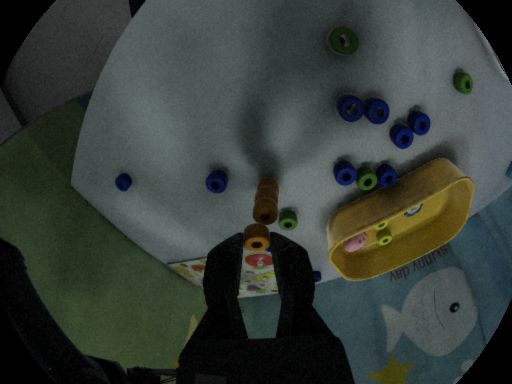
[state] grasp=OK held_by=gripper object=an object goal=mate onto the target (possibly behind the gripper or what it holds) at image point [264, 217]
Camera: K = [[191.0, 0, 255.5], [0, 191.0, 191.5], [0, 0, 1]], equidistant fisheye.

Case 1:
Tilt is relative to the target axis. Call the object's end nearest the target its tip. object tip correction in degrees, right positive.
7
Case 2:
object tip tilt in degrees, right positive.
-7
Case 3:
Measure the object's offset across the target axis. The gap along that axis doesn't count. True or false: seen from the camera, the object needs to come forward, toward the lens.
True
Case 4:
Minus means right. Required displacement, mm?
-8 mm
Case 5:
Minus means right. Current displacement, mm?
8 mm
